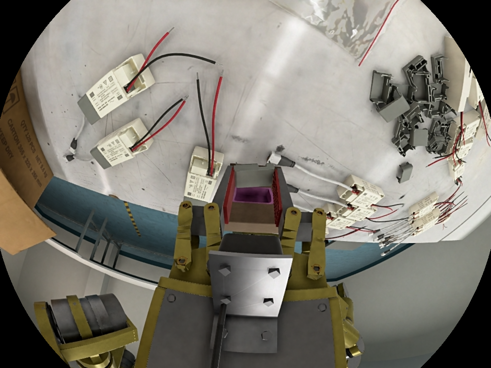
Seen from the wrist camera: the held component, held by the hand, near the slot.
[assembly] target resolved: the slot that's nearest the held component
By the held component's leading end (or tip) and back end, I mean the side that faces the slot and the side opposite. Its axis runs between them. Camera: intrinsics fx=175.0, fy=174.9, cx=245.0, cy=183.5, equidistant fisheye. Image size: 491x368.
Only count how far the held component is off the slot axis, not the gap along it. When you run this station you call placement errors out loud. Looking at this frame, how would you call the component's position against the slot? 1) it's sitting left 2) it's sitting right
1
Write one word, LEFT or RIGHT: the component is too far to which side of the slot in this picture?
LEFT
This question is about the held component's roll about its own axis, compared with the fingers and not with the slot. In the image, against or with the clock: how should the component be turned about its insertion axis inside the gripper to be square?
with the clock
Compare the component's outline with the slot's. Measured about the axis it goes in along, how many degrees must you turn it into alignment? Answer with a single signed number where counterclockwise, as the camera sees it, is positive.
-6 degrees
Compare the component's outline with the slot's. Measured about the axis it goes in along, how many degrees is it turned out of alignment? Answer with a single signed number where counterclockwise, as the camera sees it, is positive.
+6 degrees
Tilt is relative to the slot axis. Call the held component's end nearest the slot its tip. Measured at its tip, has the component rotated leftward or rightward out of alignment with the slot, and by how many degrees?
Rightward, 4°
